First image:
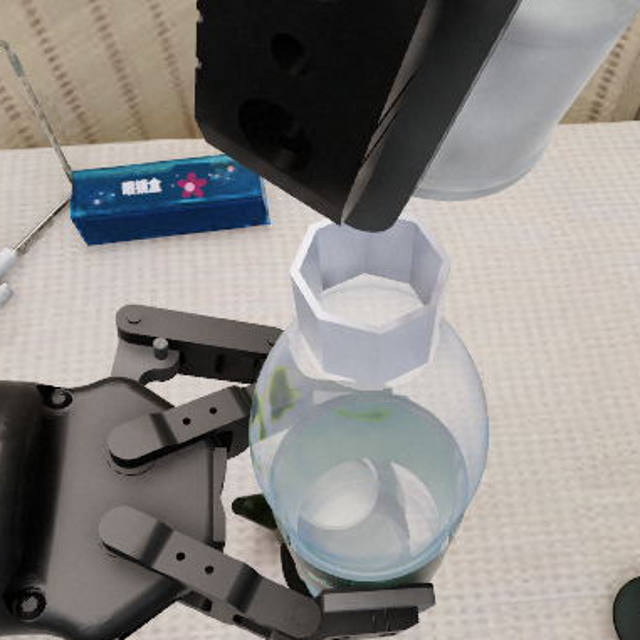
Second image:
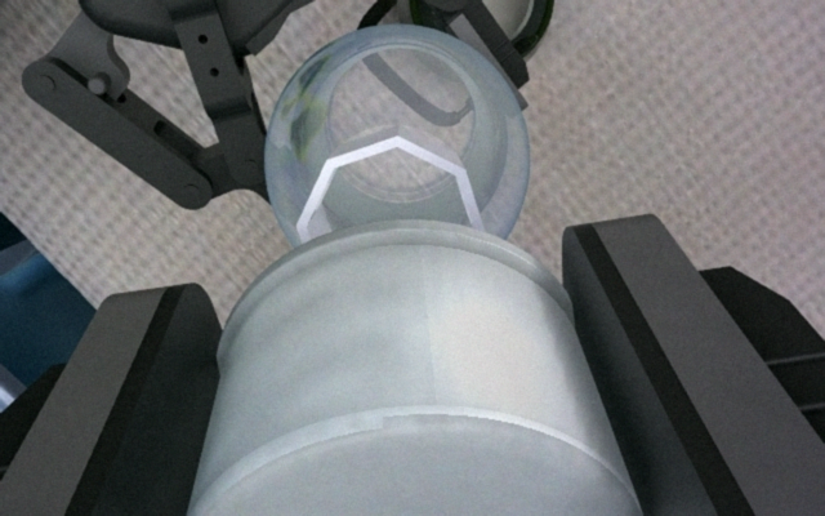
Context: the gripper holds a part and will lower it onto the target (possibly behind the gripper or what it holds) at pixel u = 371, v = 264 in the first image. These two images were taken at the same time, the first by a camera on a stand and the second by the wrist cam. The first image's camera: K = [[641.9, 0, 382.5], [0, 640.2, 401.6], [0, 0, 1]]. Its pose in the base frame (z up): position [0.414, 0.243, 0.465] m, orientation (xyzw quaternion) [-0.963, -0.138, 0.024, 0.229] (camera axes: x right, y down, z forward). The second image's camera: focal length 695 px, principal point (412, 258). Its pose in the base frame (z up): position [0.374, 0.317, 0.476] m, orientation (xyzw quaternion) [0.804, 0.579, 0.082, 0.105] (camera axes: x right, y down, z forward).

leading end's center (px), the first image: (417, 75)
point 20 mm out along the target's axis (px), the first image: (371, 173)
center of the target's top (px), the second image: (391, 232)
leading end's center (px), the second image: (404, 376)
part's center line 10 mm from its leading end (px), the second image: (408, 459)
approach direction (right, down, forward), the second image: [-0.01, -0.26, 0.96]
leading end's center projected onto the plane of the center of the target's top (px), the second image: (404, 268)
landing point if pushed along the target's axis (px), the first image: (403, 272)

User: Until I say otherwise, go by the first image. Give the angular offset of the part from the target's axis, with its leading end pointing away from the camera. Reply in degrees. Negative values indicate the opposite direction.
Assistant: 8

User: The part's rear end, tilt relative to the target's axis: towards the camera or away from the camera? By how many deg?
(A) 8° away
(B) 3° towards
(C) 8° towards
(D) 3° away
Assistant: C

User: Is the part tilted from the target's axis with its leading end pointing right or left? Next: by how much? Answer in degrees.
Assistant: 16° left

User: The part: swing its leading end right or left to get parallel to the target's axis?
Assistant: right

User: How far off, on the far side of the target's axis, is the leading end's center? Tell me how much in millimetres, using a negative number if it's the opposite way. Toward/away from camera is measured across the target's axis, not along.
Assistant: -1.4

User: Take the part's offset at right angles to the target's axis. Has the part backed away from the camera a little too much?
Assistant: No

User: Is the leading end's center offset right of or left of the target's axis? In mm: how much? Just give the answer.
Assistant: 5.4 mm right
